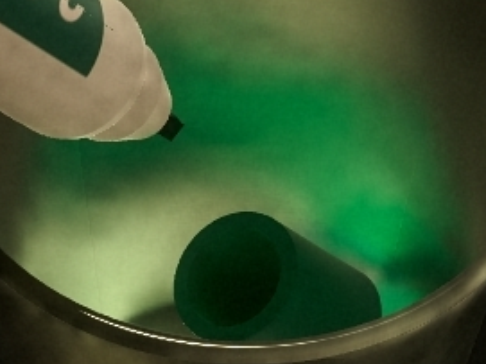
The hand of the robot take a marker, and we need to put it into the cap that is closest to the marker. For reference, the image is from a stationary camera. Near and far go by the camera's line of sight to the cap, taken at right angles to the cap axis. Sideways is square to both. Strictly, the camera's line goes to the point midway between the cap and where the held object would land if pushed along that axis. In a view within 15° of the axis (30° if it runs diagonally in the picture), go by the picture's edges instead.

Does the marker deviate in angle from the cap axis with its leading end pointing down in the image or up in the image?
up
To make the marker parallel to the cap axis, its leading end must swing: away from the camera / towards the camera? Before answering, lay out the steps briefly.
Leading end at (168, 123)
30 mm back along its center line: (34, 37)
If it were straight, that would be at (32, 22)
The difference has a component of 10.1 px towards the camera
At about 7.35 px/mm, that's 10.1 / 7.35 = 1.4 mm
Its rear end leans asin(1.4 / 30) = 3° that way, so its leading end points away from the camera
So: towards
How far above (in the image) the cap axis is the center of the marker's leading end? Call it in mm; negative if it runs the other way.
9.7
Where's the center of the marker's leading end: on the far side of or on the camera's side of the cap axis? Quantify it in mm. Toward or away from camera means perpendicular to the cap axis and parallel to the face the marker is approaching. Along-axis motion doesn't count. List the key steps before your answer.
Leading end at (168, 123), cap at (233, 276)
Gap along the axis ≈ 29.0 mm
Pushed straight in, it lands at (288, 212)
Its miss has a component of 6.9 px towards the camera
Scale that way ≈ 7.02 px/mm
Offset = 6.9 / 7.02 = 1.0 mm
So: camera's side, 1.0 mm
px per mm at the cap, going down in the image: 8.6
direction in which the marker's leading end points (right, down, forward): [0.48, 0.26, 0.84]
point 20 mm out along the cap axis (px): (150, 217)
